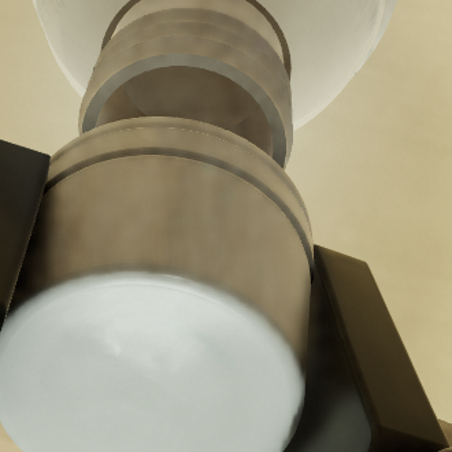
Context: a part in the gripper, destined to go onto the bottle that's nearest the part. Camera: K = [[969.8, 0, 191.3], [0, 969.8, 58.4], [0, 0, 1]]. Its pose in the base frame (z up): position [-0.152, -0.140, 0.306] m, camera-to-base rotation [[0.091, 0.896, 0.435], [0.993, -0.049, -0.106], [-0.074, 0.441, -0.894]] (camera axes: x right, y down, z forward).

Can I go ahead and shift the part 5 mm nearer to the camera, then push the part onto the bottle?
Yes. It's already straight, so go ahead.
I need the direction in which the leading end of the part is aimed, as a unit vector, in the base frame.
[-0.01, -0.01, -1.00]
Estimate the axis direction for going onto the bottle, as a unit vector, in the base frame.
[0.00, 0.00, -1.00]
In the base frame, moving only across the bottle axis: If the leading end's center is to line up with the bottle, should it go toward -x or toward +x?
-x
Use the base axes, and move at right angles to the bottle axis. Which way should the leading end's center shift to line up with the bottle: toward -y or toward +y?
+y
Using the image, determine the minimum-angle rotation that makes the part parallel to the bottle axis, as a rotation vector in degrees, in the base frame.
[1, -1, 0]
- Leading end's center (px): [165, 240]
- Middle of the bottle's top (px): [183, 145]
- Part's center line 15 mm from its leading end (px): [152, 334]
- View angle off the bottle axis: 32 degrees
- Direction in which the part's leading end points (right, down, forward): [0.06, -0.45, 0.89]
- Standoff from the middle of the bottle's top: 12 mm
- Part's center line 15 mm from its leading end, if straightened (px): [150, 333]
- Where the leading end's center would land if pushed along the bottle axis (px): [175, 179]
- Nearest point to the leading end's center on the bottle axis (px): [173, 204]
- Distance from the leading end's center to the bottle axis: 5 mm
